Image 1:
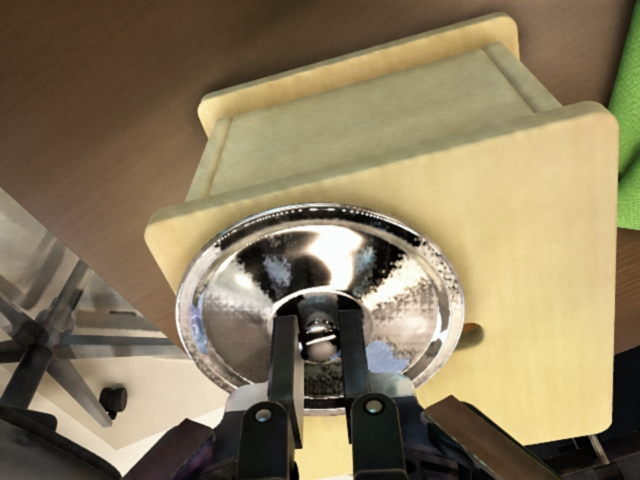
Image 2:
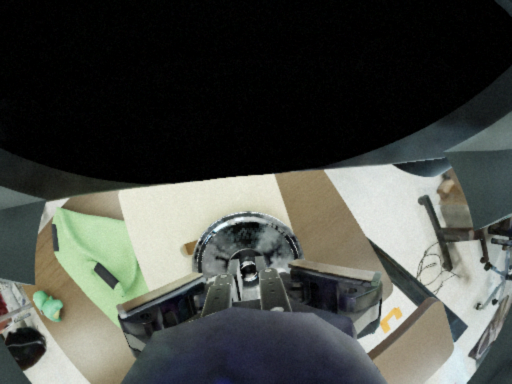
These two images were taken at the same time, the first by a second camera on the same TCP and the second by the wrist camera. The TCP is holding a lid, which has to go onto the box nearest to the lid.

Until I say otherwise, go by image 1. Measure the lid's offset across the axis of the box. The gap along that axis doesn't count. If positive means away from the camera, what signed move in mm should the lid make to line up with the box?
+22.5 mm
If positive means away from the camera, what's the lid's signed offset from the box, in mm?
-22.5 mm
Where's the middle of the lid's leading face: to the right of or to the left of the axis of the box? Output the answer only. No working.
Left
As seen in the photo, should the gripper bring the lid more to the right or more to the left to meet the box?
It should bring it more to the right.
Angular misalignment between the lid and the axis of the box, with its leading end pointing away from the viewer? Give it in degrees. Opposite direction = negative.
-1
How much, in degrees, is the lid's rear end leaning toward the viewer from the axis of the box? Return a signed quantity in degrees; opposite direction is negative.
-1
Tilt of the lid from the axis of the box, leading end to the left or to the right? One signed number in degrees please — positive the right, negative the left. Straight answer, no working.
0
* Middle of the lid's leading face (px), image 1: [320, 321]
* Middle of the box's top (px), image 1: [408, 344]
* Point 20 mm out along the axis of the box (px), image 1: [416, 387]
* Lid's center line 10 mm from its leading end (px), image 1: [320, 342]
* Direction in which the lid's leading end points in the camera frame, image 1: [-0.01, -0.58, 0.81]
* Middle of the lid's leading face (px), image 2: [248, 267]
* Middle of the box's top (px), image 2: [209, 245]
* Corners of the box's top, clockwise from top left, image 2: [115, 190], [262, 138], [312, 293], [168, 334]
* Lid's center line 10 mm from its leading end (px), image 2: [248, 270]
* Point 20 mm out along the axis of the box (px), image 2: [206, 250]
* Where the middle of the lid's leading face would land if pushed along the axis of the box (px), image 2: [248, 265]
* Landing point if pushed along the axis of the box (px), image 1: [320, 306]
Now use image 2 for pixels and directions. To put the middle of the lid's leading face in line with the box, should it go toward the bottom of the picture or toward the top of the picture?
Up
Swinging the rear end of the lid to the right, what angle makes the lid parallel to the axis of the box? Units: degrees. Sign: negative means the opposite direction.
0
